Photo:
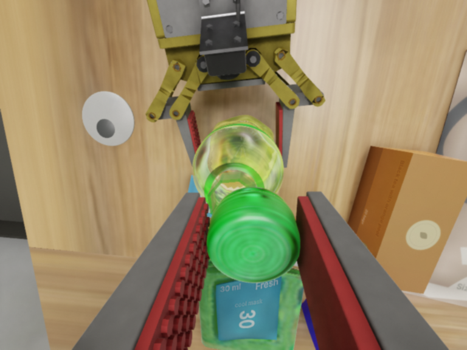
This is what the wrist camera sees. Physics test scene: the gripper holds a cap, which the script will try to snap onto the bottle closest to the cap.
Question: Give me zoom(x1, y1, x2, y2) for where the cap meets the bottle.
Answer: zoom(180, 140, 320, 280)
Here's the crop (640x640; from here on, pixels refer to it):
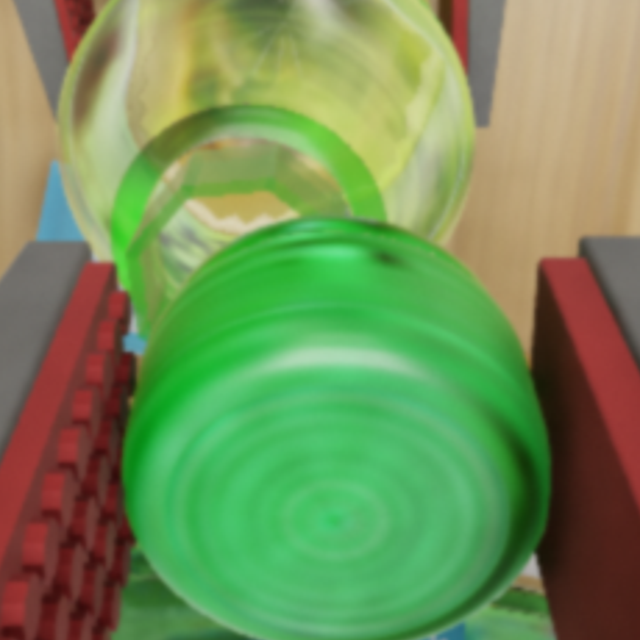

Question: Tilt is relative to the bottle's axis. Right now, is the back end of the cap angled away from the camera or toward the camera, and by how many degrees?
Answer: Away from the camera, 10.4 degrees

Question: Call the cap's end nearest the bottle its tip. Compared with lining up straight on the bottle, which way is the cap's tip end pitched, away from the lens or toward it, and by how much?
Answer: Toward the lens, 10.4°

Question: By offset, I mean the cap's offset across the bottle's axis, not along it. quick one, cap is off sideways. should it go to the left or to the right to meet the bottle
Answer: to the left

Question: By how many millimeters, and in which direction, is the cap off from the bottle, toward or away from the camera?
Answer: 4.0 mm toward the camera

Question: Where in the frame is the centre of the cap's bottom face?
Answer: (331, 363)

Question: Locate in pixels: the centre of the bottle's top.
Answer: (240, 286)

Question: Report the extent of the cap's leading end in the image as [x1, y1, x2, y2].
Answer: [159, 212, 507, 494]

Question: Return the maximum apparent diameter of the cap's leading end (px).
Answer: 349 px

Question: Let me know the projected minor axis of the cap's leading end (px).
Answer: 281 px

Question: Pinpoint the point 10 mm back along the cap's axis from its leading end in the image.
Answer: (333, 448)

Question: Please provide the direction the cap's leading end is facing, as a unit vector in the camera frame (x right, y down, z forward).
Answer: [0.06, -0.45, 0.89]

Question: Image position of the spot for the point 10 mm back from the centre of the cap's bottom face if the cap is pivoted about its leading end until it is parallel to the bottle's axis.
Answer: (333, 427)

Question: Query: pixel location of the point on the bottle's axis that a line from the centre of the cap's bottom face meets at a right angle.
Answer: (220, 399)

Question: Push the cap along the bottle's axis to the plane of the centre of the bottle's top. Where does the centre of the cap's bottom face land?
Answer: (327, 256)
